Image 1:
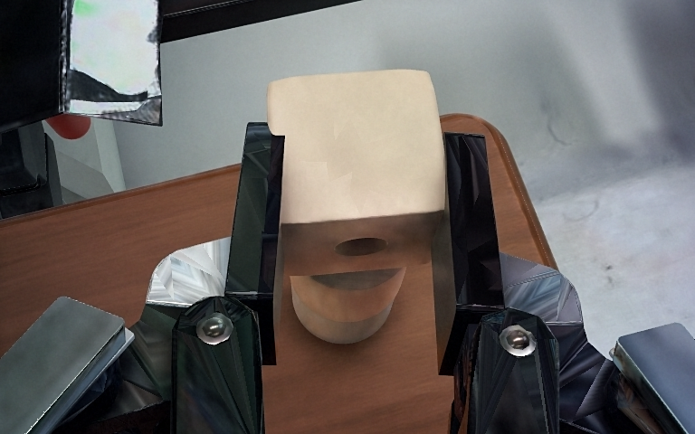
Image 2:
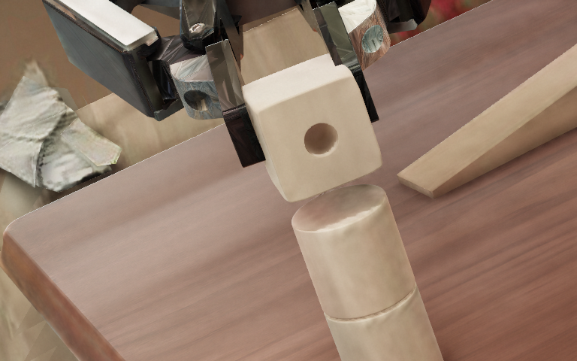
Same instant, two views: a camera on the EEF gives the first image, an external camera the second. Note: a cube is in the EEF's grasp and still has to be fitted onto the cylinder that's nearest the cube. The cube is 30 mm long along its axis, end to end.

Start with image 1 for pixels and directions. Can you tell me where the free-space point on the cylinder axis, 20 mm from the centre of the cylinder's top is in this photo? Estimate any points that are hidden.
(353,187)
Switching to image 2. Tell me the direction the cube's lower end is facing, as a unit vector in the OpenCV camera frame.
[0.32, 0.89, 0.34]
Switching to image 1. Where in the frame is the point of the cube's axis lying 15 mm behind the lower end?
(353,177)
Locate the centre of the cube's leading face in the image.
(350,207)
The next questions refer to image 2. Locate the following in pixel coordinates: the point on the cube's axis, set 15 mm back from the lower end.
(310,127)
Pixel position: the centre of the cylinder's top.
(337,206)
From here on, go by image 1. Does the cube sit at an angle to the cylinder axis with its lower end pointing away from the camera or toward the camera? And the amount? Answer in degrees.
Away, 1°
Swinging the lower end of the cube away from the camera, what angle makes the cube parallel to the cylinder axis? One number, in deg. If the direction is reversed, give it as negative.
-1
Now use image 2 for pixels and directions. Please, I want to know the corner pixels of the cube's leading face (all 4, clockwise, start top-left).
(269,179), (363,142), (386,168), (288,207)
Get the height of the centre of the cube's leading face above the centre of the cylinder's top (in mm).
10.7 mm
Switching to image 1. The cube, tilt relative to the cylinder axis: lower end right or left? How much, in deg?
0°
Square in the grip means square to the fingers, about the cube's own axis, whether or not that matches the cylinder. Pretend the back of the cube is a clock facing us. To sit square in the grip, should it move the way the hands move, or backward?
It should move the way the hands move, 8°.
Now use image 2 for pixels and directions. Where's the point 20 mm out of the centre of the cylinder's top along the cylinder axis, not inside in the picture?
(316,145)
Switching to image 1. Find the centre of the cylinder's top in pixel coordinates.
(350,225)
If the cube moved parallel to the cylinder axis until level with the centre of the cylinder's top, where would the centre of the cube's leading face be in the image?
(349,226)
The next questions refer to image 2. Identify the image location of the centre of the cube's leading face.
(326,173)
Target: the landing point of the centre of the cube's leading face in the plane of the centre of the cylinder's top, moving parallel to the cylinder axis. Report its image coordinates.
(338,206)
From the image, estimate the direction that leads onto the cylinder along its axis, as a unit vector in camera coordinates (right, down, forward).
[0.32, 0.88, 0.35]
